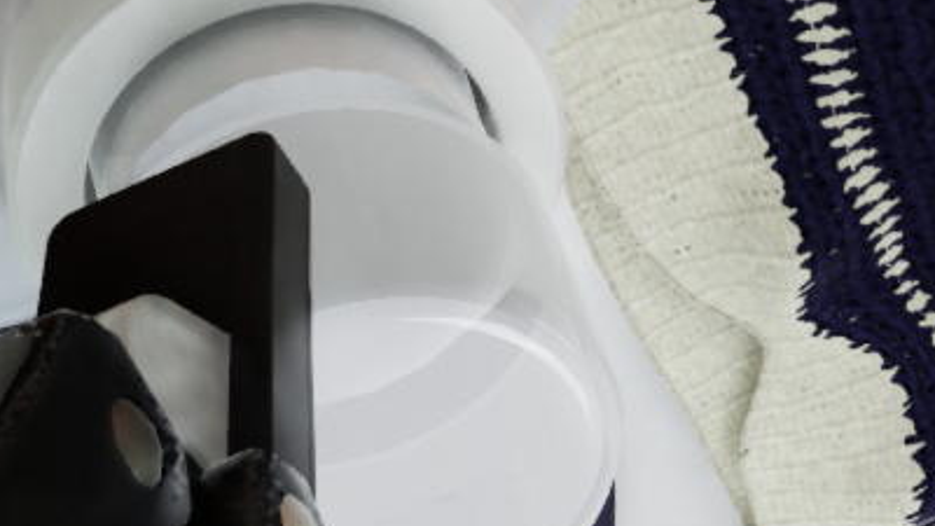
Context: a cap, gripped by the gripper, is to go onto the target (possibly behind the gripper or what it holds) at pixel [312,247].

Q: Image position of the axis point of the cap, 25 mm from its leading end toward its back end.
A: [373, 482]
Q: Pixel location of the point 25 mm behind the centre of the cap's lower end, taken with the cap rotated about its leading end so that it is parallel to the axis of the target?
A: [368, 472]
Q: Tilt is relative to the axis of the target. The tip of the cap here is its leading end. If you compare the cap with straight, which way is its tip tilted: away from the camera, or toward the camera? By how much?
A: Toward the camera, 2.9 degrees
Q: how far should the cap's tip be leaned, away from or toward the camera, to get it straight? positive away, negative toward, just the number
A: +2.9°
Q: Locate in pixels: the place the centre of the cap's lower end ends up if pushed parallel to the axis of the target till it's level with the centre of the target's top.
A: [312, 249]
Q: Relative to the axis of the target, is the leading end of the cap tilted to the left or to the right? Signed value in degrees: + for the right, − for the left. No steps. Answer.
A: -0.5
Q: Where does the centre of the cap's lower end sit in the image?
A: [325, 299]
